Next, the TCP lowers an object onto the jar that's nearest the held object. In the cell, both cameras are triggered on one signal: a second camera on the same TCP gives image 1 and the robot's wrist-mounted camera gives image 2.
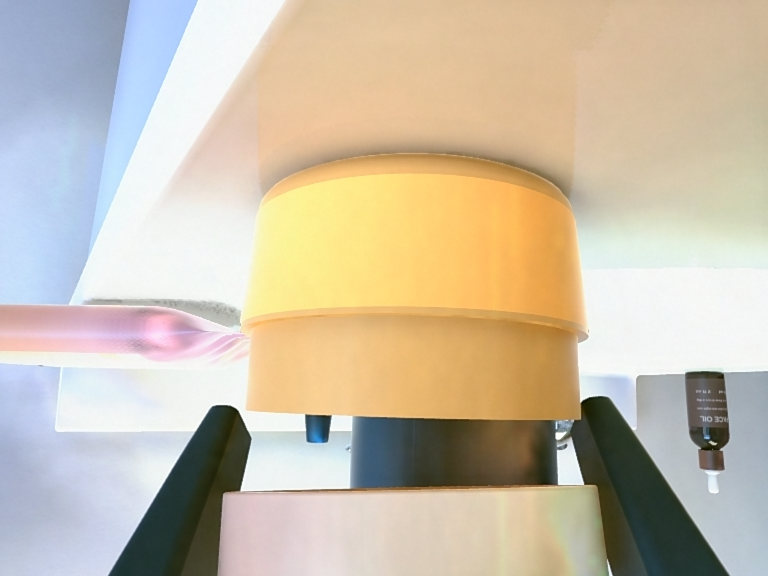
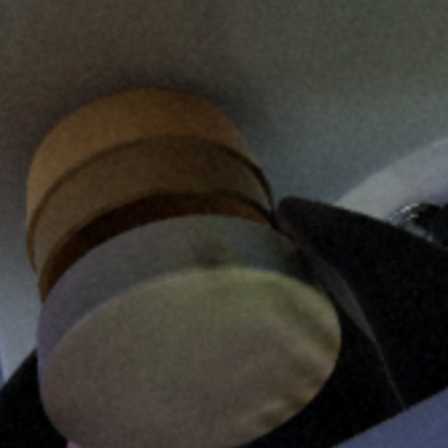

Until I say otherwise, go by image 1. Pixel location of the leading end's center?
[408, 488]
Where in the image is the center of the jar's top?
[410, 413]
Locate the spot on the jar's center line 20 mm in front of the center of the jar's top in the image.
[408, 518]
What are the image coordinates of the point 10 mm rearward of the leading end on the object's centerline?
[409, 542]
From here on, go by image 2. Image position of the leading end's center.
[181, 330]
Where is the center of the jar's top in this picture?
[164, 279]
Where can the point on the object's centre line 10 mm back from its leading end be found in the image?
[190, 360]
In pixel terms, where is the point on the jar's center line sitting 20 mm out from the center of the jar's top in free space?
[181, 342]
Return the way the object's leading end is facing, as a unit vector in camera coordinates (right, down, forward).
[-0.25, -0.68, 0.69]
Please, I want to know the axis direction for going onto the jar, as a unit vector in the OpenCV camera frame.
[-0.26, -0.77, 0.59]
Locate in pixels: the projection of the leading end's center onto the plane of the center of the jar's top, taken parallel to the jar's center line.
[168, 284]
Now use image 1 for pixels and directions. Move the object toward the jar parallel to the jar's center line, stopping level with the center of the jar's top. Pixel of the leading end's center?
[409, 413]
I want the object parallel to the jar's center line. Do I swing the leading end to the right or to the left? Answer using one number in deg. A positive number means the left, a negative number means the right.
-3
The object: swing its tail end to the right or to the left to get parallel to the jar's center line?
Left
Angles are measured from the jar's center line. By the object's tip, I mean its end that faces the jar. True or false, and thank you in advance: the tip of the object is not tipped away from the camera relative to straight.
False
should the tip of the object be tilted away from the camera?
no
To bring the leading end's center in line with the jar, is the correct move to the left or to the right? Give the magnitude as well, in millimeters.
Right, 0.2 mm
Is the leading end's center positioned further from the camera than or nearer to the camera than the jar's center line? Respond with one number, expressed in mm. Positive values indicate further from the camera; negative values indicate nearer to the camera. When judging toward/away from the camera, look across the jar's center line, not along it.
2.8
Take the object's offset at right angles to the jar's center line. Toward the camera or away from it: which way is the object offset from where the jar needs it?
Away
